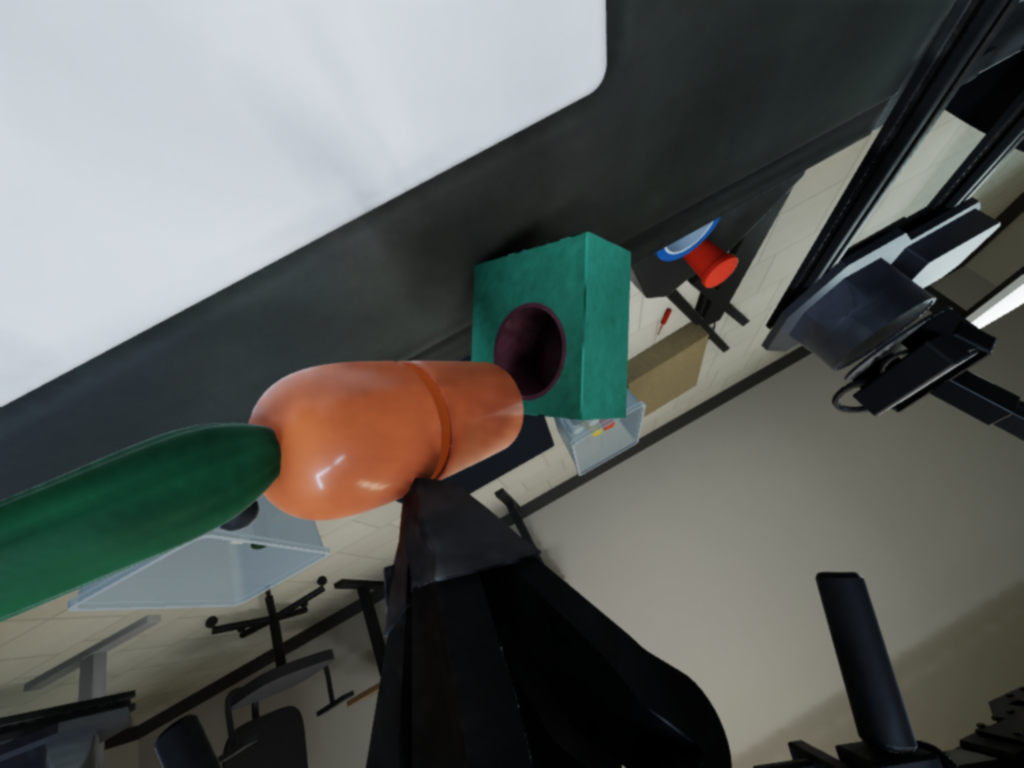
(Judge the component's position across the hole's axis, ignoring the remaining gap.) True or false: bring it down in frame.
False
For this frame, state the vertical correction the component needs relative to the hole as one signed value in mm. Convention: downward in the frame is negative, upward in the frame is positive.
+23.1 mm
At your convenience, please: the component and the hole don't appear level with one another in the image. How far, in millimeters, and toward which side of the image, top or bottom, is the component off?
Toward the bottom, 23.1 mm
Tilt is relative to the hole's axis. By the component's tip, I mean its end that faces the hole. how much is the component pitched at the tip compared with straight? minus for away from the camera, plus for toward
-10.5°
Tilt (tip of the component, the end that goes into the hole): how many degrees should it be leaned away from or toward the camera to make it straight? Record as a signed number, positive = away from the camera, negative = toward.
-10.5°
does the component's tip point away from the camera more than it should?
yes
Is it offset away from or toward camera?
Toward
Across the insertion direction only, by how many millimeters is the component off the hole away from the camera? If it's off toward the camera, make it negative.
-9.7 mm
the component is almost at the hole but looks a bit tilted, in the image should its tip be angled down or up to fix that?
its tip should be angled down.
